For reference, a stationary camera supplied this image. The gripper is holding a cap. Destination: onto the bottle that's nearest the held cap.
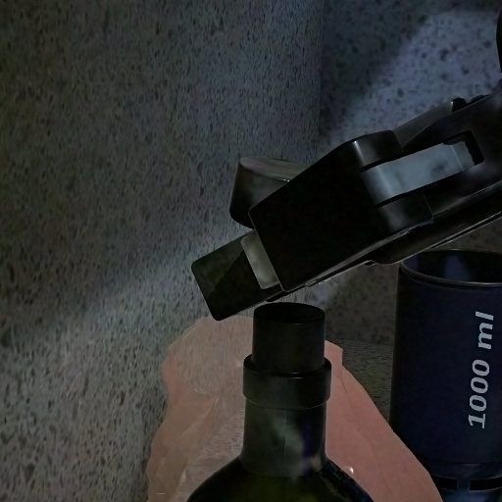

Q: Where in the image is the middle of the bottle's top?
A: (289, 311)
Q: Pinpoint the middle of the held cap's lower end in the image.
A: (272, 223)
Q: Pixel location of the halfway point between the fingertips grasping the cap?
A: (234, 285)
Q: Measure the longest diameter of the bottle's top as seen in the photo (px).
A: 73
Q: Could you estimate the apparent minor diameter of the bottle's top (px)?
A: 21
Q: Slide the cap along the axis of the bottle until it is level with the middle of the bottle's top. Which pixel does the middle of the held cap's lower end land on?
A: (269, 309)
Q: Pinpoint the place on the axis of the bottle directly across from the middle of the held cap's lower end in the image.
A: (293, 225)
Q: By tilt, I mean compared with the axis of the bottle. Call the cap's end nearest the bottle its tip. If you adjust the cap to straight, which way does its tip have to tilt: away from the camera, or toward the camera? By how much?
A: Toward the camera, 2 degrees
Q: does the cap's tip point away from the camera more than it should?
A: yes
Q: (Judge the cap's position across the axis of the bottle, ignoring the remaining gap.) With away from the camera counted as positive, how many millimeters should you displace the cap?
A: -2.3 mm
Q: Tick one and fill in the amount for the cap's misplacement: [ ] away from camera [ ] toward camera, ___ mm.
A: Away from camera, 2.3 mm
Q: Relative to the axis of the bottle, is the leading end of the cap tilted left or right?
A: Left
